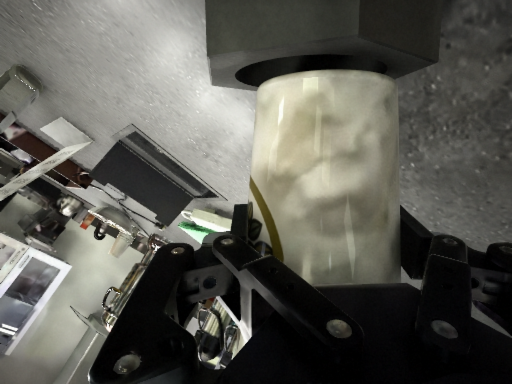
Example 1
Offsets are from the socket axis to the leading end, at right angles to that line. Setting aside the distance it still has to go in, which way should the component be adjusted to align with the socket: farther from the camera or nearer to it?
Farther

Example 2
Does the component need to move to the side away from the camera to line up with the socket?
Yes

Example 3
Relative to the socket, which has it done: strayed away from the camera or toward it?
toward

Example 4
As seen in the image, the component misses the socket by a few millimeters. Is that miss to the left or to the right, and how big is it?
To the right, 8.1 mm
